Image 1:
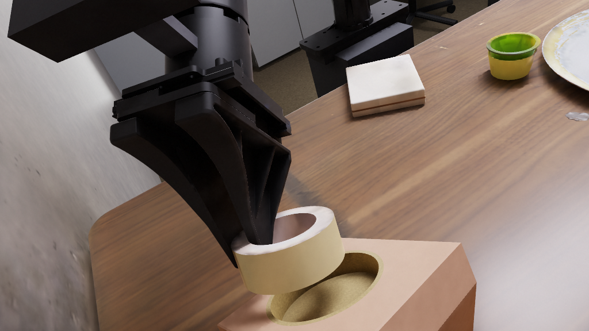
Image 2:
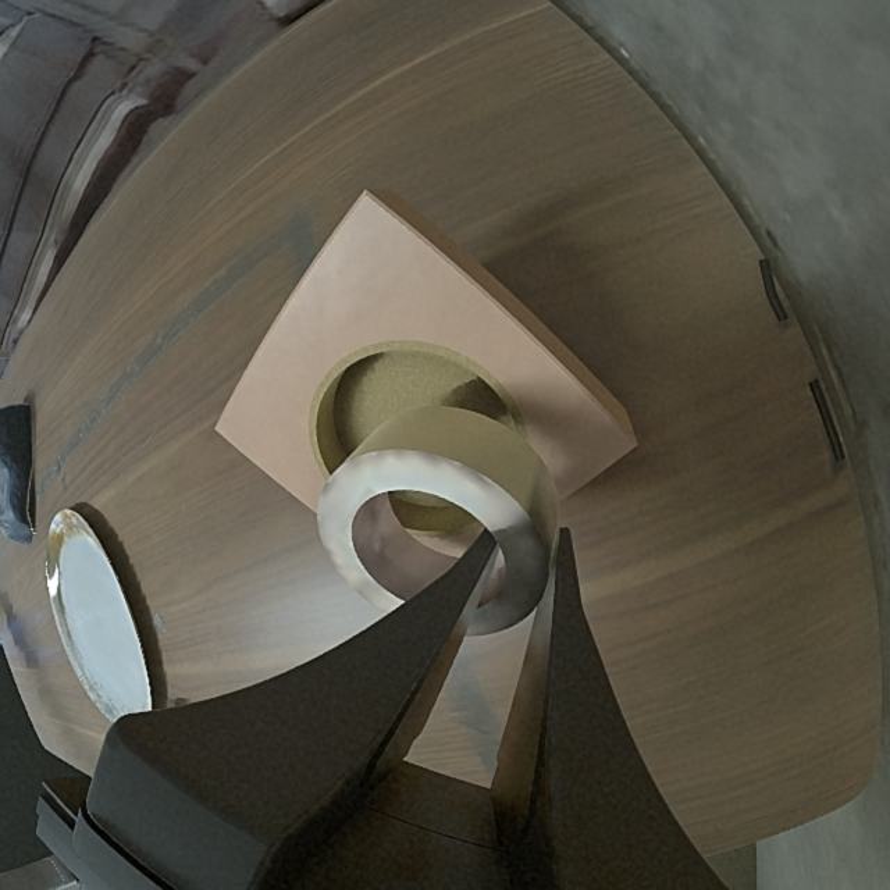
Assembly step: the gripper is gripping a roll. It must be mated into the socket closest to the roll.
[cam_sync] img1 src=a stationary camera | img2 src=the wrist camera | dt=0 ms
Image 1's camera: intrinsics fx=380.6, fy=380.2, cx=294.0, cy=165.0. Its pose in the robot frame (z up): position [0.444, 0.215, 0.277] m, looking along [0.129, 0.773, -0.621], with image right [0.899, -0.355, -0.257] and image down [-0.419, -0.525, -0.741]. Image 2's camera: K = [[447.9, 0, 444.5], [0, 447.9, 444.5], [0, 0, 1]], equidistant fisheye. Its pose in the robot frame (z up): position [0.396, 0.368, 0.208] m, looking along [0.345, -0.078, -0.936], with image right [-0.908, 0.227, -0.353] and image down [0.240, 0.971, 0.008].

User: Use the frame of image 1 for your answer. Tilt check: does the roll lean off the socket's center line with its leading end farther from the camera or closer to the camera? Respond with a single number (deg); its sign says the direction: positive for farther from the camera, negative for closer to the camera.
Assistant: 4
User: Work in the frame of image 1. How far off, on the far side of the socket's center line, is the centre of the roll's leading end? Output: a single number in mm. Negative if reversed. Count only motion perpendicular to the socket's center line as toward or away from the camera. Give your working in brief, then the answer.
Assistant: Image 1: leading end at [293, 263], socket at [323, 283]
Image 2: leading end at [452, 504], socket at [413, 451]
Let g be the gap along the axis, d the offset away from image 1's camera, and s the offset to the right in image 1
s ≈ -12.0 mm
In image 1 it looks 19.3 mm out along the axis: 0.91 g + 0.42 d + 0.01 s = 19.3
In image 2 it looks 18.9 mm across the axis (right is positive): 0.68 d - 0.73 s = 18.9
Solving: g = 14.5 mm, d = 14.9 mm
Final answer: 14.9
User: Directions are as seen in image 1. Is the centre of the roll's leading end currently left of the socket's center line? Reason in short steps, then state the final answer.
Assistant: Leading end at [293, 263], socket at [323, 283]
Gap along the axis ≈ 14.6 mm
Pushed straight in, it lands at [302, 282]
Its miss has a component of 18.6 px left
Scale that way ≈ 1.54 px/mm
Offset = 18.6 / 1.54 = 12.1 mm
Final answer: Yes
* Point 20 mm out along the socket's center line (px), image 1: [310, 255]
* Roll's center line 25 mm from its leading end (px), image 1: [282, 229]
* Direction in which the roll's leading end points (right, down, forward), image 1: [0.29, 0.94, 0.19]
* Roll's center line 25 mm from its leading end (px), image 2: [426, 555]
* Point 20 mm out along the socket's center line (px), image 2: [397, 484]
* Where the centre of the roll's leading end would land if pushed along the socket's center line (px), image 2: [459, 479]
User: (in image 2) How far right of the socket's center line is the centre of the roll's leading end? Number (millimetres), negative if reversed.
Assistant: 18.6
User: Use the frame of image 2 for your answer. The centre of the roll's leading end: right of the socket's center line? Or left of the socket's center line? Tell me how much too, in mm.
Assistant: Right, 18.6 mm
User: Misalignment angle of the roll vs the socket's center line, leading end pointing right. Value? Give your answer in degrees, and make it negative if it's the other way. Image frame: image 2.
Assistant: 8
